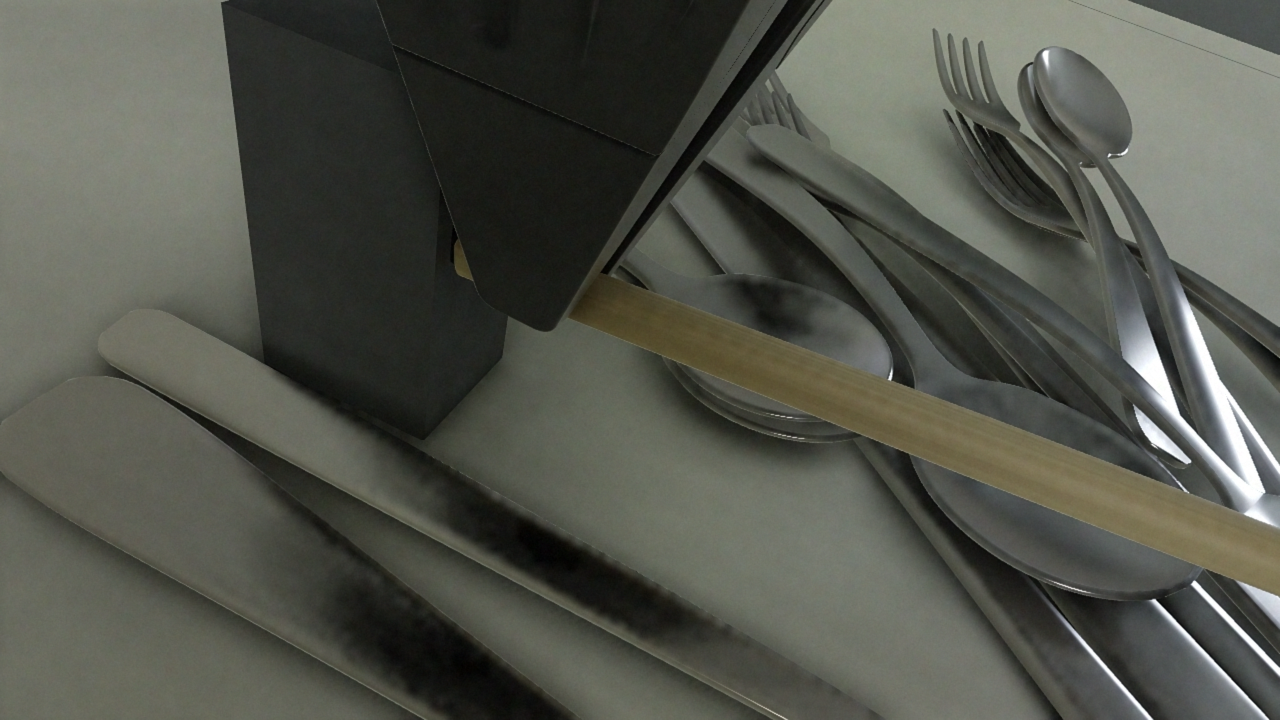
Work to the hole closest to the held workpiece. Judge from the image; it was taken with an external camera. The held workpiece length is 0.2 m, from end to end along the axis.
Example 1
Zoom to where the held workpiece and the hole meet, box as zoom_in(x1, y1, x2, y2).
zoom_in(380, 170, 530, 320)
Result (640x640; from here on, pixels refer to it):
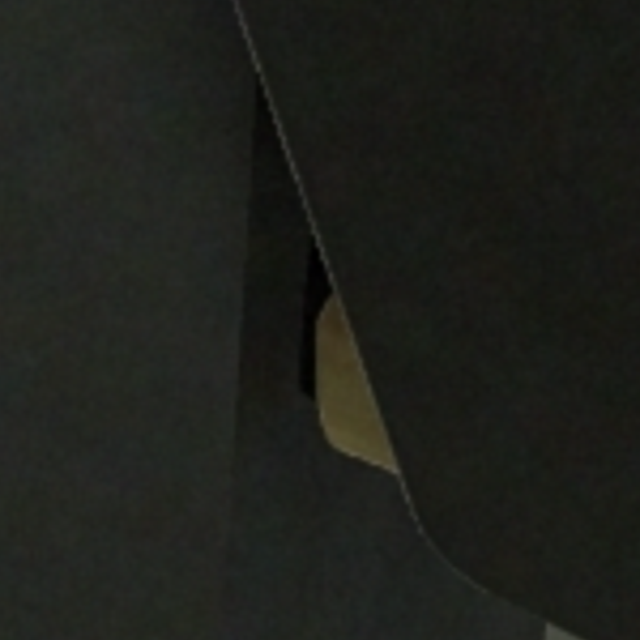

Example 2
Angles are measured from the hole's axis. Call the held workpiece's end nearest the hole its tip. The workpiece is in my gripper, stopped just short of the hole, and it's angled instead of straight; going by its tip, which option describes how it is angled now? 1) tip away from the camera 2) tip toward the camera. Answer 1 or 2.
1

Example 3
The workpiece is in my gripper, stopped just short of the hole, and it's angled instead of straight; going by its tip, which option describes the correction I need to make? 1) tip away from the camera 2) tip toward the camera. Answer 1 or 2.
2

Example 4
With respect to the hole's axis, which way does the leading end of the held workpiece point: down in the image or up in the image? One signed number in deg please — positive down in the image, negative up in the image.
3

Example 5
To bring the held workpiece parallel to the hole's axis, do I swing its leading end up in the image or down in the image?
up

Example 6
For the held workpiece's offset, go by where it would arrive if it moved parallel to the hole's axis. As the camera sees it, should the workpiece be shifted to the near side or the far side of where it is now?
the far side

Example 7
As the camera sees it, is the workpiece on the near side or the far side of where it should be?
the near side
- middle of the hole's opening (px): (371, 265)
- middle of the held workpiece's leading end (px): (362, 340)
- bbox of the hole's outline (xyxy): [294, 111, 447, 421]
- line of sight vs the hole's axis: 66°
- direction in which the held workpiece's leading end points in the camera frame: [-0.89, -0.36, 0.29]
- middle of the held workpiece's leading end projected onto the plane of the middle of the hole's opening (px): (303, 314)
